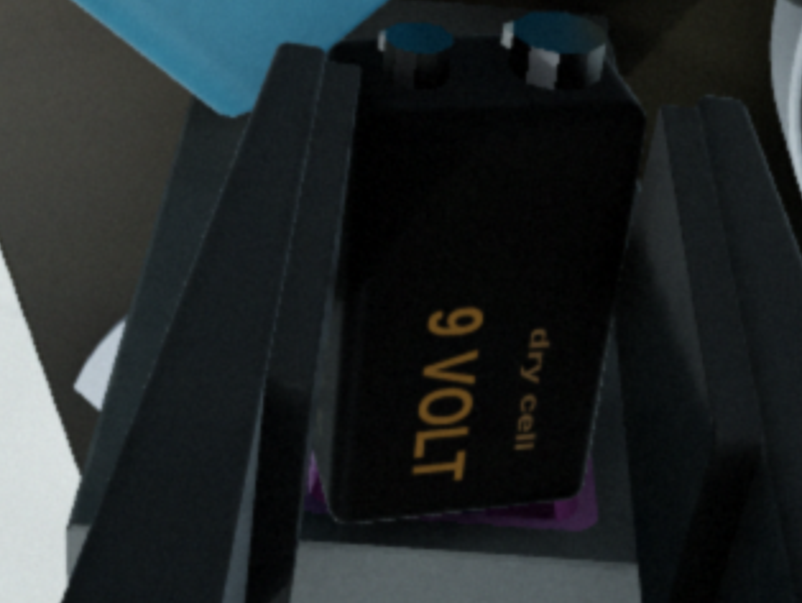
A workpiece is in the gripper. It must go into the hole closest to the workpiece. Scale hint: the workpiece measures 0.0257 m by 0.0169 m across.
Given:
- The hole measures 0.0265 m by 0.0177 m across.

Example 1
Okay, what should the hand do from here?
Twist the workpiece 15° clockwise, as seen from its rear end. Move the workpiece 0.002 m further from the camera. Then slide it straight in.
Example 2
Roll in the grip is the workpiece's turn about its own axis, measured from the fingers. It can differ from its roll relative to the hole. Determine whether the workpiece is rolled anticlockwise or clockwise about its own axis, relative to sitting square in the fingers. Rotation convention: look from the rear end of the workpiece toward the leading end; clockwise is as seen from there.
Anticlockwise
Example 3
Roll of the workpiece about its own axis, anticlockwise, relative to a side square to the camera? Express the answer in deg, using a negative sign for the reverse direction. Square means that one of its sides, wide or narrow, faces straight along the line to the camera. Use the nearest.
19
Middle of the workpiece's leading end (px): [439, 461]
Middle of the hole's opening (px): [443, 450]
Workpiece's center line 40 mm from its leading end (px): [480, 115]
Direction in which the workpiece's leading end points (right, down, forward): [-0.09, 0.87, 0.48]
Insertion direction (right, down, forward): [-0.08, 0.87, 0.48]
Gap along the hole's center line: 0.001 m
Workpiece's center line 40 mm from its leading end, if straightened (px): [479, 115]
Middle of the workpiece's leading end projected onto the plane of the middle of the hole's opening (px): [439, 466]
